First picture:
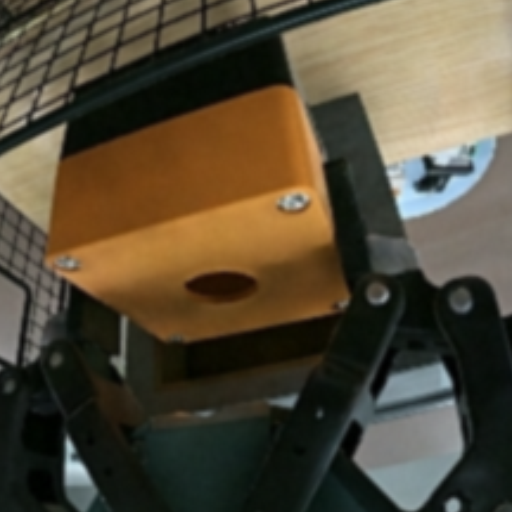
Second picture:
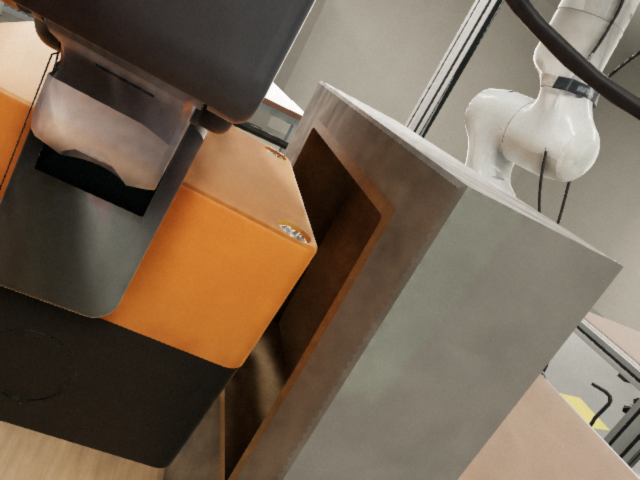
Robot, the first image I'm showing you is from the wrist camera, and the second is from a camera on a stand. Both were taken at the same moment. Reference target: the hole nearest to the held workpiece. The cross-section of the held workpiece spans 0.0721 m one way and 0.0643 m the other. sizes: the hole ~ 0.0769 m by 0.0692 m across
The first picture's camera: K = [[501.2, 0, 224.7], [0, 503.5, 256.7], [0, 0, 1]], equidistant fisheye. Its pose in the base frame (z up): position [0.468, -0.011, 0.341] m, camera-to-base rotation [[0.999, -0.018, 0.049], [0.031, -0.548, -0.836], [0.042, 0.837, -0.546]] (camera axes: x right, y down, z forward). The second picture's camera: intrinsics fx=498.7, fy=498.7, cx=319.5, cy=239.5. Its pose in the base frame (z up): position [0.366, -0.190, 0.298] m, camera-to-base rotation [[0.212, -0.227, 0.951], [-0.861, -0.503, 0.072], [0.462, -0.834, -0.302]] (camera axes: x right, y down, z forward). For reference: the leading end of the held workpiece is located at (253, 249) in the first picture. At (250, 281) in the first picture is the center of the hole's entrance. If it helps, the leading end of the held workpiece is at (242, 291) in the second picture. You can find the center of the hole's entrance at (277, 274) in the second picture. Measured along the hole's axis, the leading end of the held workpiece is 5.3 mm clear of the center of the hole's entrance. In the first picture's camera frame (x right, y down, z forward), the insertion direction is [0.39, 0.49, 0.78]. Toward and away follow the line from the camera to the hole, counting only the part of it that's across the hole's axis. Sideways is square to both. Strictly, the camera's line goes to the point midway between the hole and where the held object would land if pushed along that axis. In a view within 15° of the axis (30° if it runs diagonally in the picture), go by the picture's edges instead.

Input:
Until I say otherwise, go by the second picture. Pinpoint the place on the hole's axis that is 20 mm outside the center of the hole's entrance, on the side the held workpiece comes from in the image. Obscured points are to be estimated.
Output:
(205, 247)
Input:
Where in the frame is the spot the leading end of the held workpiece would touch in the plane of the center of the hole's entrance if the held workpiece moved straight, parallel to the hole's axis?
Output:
(259, 297)
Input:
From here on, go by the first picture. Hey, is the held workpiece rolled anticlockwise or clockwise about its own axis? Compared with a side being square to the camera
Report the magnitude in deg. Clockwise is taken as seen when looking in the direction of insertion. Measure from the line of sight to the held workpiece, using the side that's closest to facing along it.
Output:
clockwise, 26 deg
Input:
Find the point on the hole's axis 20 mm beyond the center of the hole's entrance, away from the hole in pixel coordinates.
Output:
(229, 255)
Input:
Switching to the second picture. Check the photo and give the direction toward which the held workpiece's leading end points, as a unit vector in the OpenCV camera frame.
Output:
[0.83, 0.44, 0.33]
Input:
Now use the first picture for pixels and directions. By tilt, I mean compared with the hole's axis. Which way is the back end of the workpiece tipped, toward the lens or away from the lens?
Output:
Toward the lens
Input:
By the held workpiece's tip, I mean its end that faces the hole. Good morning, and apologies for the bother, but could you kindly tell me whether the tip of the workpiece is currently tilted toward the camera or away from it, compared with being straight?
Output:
Away
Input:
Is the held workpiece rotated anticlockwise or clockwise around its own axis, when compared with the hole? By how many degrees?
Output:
clockwise, 1 deg
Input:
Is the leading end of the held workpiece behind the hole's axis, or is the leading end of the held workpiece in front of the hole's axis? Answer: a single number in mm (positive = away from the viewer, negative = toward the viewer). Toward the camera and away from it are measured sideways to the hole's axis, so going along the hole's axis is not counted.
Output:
7.4
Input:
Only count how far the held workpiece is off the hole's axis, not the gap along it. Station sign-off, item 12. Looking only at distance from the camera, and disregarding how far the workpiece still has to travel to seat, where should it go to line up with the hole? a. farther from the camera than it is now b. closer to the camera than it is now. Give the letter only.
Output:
b
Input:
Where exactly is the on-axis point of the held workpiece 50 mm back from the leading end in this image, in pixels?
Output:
(200, 176)
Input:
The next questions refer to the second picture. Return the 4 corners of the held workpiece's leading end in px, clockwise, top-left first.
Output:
(291, 159), (323, 253), (174, 472), (197, 311)
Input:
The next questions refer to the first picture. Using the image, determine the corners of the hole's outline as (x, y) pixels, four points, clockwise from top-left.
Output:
(163, 234), (332, 184), (365, 343), (160, 385)
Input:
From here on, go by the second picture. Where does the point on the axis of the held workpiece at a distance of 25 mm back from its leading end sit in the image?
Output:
(156, 251)
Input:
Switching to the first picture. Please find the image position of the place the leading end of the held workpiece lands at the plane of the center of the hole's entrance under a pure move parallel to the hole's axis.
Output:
(257, 256)
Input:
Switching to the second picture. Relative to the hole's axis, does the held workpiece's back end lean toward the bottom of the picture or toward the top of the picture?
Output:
up
